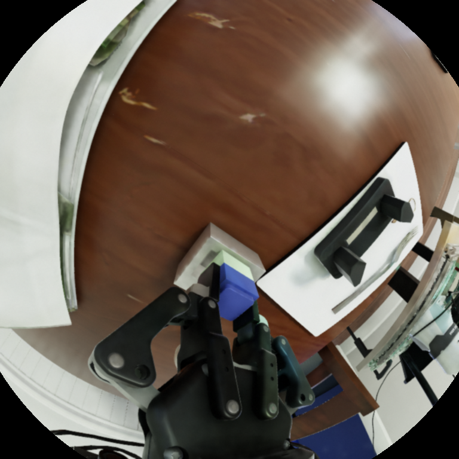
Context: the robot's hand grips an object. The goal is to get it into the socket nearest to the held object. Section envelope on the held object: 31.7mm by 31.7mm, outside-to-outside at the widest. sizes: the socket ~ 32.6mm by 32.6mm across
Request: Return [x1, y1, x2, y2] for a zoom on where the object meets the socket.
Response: [150, 230, 260, 340]
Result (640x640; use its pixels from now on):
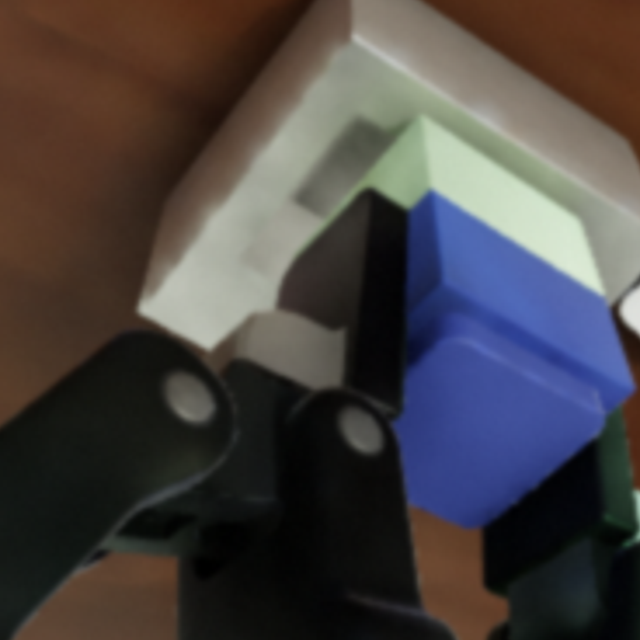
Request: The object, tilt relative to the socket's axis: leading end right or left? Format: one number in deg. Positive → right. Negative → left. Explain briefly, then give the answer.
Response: Leading end at (436, 237)
30 mm back along its center line: (454, 368)
If it were straight, that would be at (454, 364)
The difference has a component of 0.7 px left
At about 7.63 px/mm, that's 0.7 / 7.63 = 0.1 mm
Its rear end leans asin(0.1 / 30) = 0° that way
Answer: 0
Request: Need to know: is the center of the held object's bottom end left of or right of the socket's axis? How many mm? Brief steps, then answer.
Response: Leading end at (436, 237), socket at (380, 240)
Gap along the axis ≈ 1.7 mm
Pushed straight in, it lands at (435, 231)
Its miss has a component of 55.3 px right
Scale that way ≈ 6.44 px/mm
Offset = 55.3 / 6.44 = 8.6 mm
Answer: 8.6 mm right
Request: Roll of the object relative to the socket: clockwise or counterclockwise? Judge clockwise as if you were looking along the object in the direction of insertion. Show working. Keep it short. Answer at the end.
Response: Across its leading end, its midline runs from (373, 302) to (503, 168)
Matched to the socket, that would run from (376, 303) to (500, 166)
So it's rolled about 2° clockwise
Answer: Clockwise
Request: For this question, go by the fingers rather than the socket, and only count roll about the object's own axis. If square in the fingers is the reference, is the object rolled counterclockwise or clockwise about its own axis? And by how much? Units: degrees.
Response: 0°
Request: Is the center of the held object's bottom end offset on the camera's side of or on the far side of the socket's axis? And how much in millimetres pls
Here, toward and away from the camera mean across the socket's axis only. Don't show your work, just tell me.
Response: 0.7 mm to the camera's side
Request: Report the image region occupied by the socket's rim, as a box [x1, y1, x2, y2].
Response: [236, 111, 527, 350]
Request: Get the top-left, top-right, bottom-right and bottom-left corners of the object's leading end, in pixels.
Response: (421, 112), (580, 218), (450, 345), (292, 254)
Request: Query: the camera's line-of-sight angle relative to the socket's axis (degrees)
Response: 34
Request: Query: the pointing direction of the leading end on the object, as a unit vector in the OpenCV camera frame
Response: [-0.10, -0.39, 0.92]
